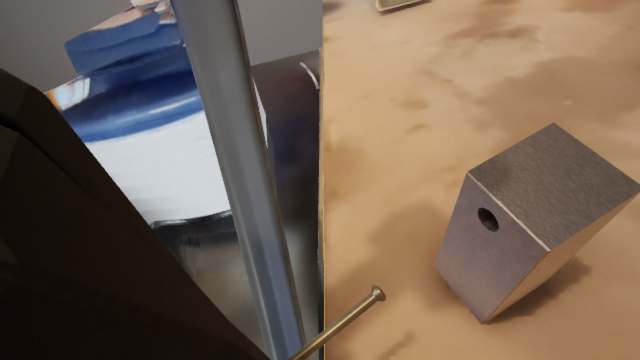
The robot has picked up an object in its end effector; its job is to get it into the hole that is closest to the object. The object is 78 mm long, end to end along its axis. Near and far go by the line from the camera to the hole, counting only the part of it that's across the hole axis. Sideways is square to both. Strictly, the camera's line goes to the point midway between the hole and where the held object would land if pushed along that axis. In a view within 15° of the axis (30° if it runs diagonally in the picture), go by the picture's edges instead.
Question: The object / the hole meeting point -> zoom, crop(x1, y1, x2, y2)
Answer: crop(290, 70, 580, 360)
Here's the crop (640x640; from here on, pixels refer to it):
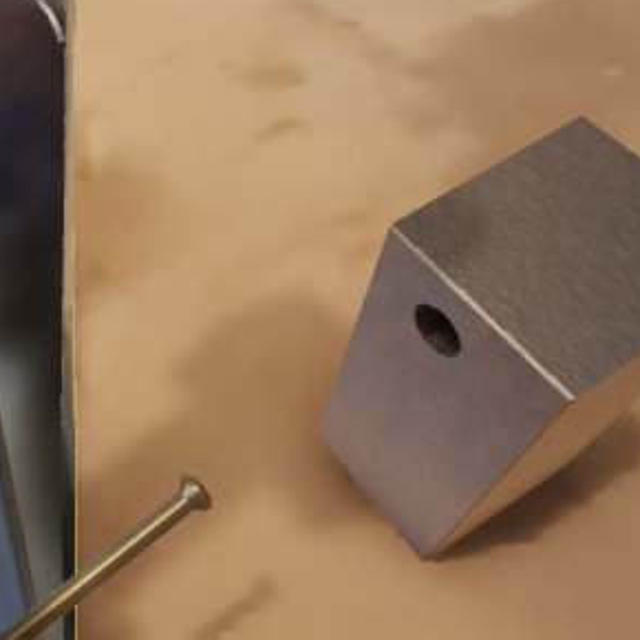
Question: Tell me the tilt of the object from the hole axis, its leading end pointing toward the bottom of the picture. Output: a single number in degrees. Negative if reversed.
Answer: -7
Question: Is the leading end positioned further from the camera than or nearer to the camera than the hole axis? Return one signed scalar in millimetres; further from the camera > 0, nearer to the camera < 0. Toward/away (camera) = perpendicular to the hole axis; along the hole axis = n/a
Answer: 2
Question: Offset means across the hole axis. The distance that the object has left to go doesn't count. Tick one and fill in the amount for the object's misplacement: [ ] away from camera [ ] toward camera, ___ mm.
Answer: Away from camera, 2 mm
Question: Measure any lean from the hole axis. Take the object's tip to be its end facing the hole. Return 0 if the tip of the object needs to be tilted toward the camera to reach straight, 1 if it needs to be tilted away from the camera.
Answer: 1
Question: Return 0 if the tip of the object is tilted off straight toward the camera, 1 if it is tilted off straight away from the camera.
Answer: 0
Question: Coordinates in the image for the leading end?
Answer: (202, 487)
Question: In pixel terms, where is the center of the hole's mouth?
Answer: (436, 330)
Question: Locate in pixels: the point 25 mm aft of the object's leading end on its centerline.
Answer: (23, 632)
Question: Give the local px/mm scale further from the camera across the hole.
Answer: 4.4
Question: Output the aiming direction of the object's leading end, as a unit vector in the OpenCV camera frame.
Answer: [0.80, -0.59, 0.11]
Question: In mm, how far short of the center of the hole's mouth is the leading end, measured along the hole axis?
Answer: 34 mm
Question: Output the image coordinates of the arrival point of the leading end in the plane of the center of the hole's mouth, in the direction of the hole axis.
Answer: (436, 343)
